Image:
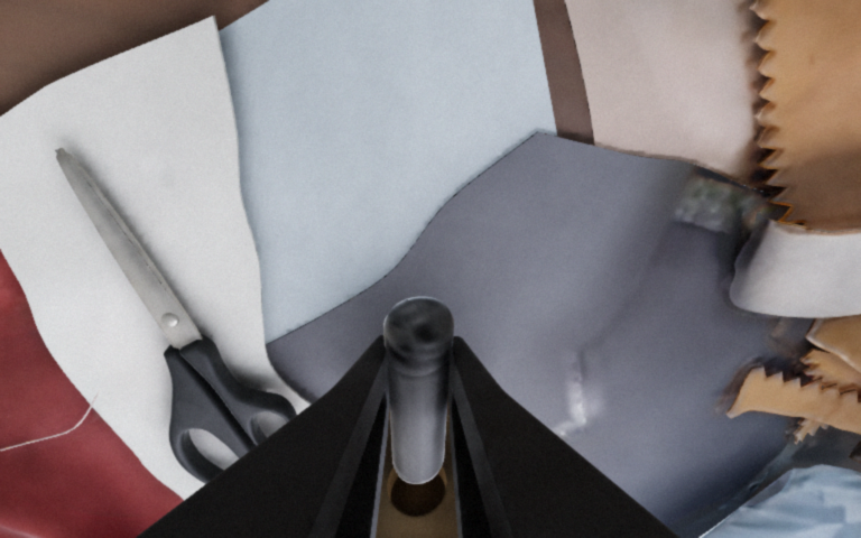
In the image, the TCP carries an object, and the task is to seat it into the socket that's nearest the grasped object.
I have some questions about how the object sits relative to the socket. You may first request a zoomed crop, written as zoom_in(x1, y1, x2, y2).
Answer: zoom_in(280, 248, 570, 538)
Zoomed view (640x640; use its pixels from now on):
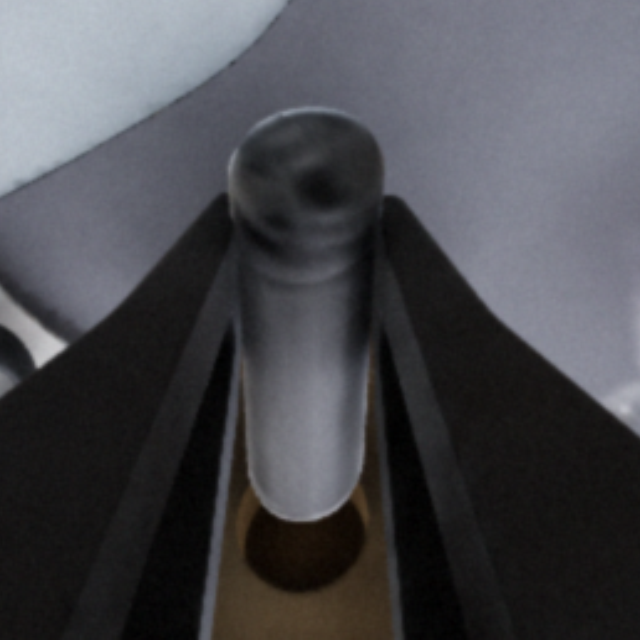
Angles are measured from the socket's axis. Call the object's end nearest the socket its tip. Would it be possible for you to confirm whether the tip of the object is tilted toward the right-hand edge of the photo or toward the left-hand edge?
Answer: It is tilted toward the left-hand edge.
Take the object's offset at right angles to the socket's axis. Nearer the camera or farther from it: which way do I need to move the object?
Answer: Nearer the camera.
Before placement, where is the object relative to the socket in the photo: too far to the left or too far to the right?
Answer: It's too far to the right.
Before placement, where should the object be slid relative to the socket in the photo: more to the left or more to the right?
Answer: It should be slid more to the left.
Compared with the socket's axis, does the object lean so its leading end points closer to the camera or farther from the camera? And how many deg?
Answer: Closer, 16°
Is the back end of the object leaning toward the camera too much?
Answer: No
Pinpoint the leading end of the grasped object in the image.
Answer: (303, 479)
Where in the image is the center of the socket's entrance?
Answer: (302, 518)
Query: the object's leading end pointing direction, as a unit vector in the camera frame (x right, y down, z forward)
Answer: [-0.01, 0.86, 0.51]
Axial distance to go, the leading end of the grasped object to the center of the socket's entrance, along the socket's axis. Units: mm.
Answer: 5.3 mm
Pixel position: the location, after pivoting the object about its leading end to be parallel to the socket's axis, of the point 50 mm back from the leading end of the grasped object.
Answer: (287, 317)
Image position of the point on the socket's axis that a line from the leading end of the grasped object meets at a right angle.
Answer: (301, 507)
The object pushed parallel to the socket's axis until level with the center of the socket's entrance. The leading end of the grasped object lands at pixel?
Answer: (304, 491)
